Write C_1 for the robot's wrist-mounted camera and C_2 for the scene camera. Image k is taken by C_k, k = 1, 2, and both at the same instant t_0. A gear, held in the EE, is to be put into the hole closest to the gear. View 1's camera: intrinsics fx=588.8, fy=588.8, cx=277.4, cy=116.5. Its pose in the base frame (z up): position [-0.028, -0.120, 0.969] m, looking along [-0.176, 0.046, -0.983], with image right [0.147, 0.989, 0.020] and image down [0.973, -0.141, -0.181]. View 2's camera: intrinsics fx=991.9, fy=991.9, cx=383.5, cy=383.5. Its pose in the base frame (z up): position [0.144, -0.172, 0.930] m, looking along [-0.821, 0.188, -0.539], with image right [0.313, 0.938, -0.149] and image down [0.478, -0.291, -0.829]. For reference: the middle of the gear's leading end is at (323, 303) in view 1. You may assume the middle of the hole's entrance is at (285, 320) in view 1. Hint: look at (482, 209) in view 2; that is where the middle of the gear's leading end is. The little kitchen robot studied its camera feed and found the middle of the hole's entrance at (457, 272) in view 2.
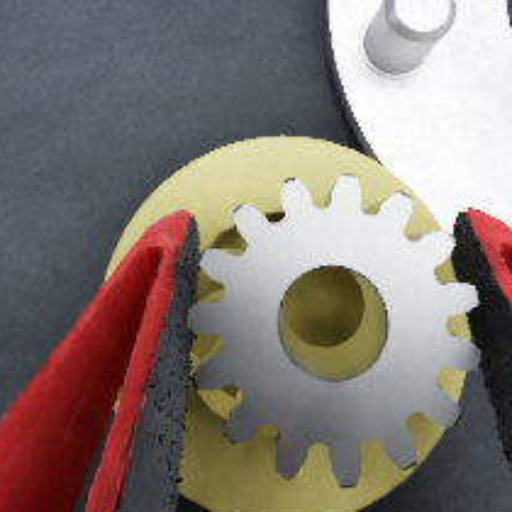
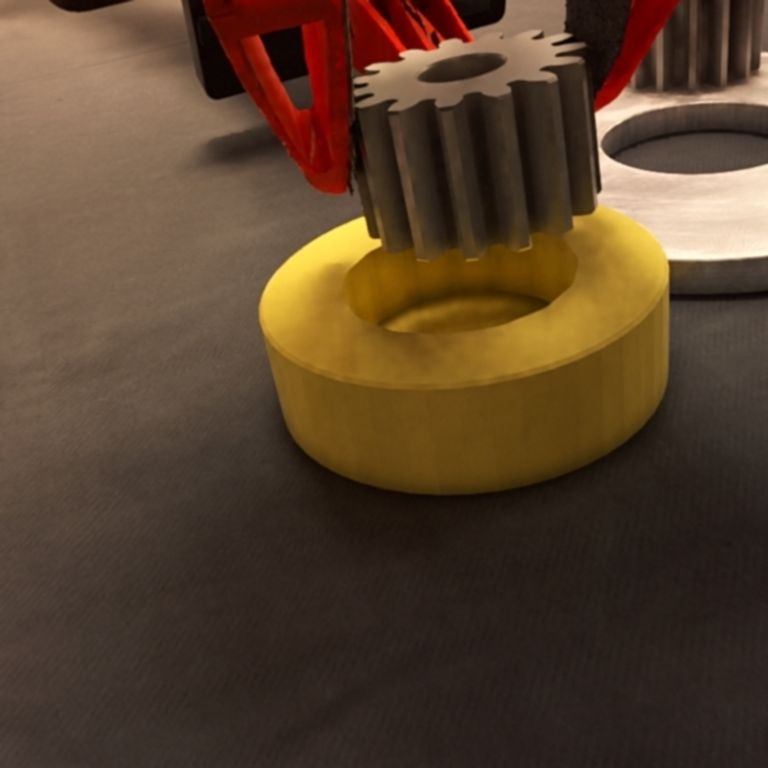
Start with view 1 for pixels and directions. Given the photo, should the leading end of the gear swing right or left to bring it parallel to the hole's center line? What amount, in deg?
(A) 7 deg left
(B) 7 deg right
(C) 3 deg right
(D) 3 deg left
D

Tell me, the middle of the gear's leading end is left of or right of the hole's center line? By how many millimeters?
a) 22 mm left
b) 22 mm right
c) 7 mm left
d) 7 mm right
d

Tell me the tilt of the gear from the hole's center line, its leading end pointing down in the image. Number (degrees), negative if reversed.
2

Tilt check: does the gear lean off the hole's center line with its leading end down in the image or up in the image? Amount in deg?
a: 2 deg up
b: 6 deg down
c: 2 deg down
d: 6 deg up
c

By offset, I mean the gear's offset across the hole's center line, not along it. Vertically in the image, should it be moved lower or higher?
Lower

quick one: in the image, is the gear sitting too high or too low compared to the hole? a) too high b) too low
a

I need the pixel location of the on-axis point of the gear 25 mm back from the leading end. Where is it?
(332, 321)

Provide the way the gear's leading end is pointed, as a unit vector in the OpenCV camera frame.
[0.02, 0.21, 0.98]

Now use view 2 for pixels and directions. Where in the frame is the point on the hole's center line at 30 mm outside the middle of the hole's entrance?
(438, 111)

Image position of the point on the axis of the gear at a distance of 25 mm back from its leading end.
(461, 72)

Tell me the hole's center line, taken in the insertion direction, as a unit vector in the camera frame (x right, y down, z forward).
[0.15, 0.83, 0.54]

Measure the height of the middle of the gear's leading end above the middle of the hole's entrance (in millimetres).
9 mm

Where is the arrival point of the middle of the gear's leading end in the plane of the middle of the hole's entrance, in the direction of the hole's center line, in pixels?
(487, 255)

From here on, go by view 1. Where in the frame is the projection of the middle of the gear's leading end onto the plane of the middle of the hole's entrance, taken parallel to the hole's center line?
(319, 297)

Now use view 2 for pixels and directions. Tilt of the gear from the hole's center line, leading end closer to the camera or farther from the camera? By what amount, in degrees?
closer, 1 deg
